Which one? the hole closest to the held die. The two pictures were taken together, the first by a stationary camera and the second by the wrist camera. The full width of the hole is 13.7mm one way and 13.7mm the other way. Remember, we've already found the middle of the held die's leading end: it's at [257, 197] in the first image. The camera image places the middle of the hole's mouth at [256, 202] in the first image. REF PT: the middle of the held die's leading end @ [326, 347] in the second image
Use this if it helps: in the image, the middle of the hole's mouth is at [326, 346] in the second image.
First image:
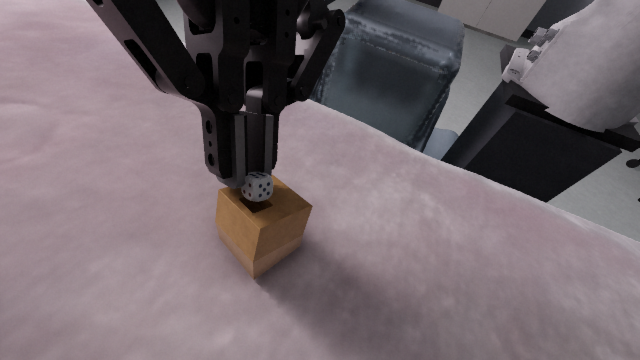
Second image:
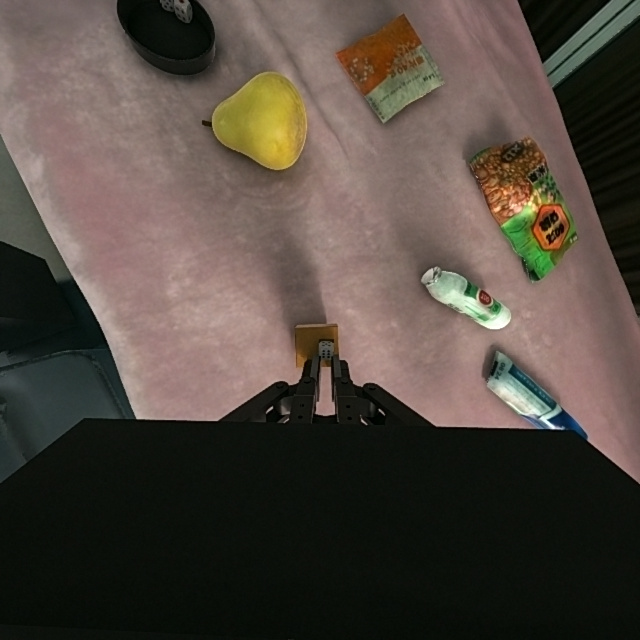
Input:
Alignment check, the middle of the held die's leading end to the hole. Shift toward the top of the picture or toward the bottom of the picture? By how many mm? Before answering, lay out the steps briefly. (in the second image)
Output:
Leading end at [326, 347], hole at [326, 346]
Gap along the axis ≈ 3.5 mm
Pushed straight in, it lands at [326, 346]
Its miss has a component of 0.2 px toward the bottom of the picture
Scale that way ≈ 1.1 px/mm
Offset = 0.2 / 1.1 = 0.2 mm
Answer: 0.2 mm up
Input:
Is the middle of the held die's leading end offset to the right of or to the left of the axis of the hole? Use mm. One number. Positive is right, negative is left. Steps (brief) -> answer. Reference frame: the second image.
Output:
Leading end at [326, 347], hole at [326, 346]
Gap along the axis ≈ 3.5 mm
Pushed straight in, it lands at [326, 346]
Its miss has a component of 0.1 px left
Scale that way ≈ 1.12 px/mm
Offset = 0.1 / 1.12 = 0.1 mm
Answer: -0.1
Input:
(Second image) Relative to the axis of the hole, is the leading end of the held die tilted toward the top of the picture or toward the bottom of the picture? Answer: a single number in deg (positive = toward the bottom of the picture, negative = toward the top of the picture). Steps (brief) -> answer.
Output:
Leading end at [326, 347]
10 mm back along its center line: [326, 352]
If it were straight, that would be at [326, 349]
The difference has a component of 3.1 px toward the bottom of the picture
At about 1.17 px/mm, that's 3.1 / 1.17 = 2.6 mm
Its tail end leans asin(2.6 / 10) = 15° that way, so its leading end points toward the top of the picture
Answer: -15
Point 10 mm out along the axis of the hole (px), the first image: [259, 187]
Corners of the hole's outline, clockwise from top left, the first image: [238, 199], [258, 192], [273, 205], [253, 213]
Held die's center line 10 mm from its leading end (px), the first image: [257, 179]
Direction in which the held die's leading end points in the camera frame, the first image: [-0.09, 0.94, 0.32]
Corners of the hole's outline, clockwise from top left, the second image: [318, 339], [333, 338], [334, 353], [319, 354]
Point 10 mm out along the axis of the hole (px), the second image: [326, 348]
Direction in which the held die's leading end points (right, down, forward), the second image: [0.04, -0.35, 0.94]
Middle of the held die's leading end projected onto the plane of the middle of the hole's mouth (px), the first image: [256, 202]
